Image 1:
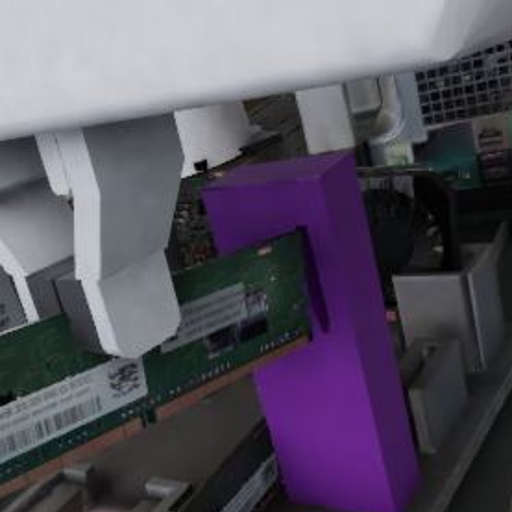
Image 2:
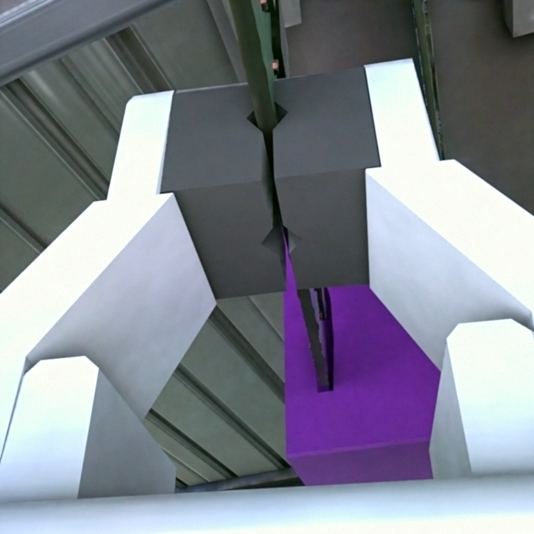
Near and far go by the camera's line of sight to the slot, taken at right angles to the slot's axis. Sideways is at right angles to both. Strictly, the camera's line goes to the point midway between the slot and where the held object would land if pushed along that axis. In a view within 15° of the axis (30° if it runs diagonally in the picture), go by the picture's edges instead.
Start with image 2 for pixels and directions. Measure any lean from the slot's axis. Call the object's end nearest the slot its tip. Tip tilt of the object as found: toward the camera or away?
As found, the tip is tilted 12° away from the camera.
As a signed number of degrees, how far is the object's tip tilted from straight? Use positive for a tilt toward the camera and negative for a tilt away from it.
-12°
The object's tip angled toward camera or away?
away
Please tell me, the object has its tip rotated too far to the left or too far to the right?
Too far to the left.
